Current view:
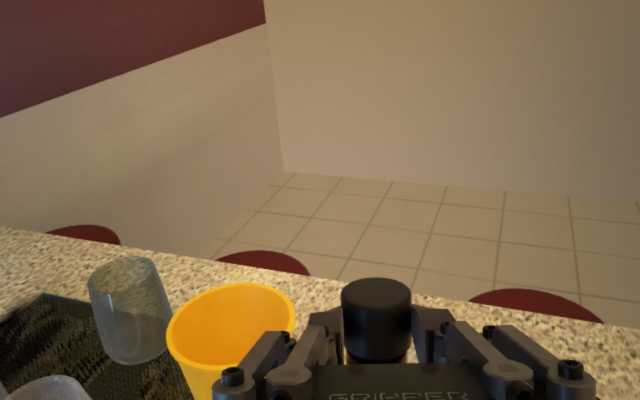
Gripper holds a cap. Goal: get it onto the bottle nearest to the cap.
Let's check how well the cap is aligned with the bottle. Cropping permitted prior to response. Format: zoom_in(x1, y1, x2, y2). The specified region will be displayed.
zoom_in(350, 280, 470, 400)
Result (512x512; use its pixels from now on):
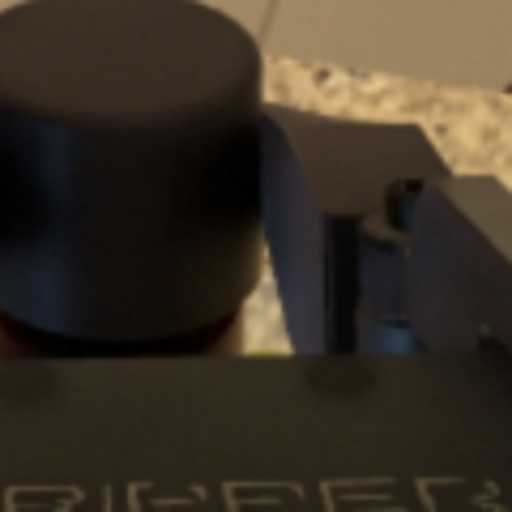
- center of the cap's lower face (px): (115, 255)
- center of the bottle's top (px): (112, 271)
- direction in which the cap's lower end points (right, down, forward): [0.05, 0.96, 0.27]
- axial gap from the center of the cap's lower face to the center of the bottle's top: 4 mm
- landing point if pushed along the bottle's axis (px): (115, 285)
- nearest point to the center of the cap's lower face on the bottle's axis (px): (111, 241)
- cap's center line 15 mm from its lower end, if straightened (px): (112, 143)
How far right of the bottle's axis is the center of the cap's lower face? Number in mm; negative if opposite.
0
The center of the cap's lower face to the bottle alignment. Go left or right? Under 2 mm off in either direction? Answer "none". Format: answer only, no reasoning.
none
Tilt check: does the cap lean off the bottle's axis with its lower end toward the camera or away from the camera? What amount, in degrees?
11° toward
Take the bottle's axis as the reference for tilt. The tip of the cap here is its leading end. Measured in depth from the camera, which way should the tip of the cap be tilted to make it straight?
Away from the camera
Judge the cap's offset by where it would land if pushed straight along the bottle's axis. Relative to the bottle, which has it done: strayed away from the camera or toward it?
toward
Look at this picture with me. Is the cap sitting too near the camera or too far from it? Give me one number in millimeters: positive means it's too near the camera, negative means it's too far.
+2 mm
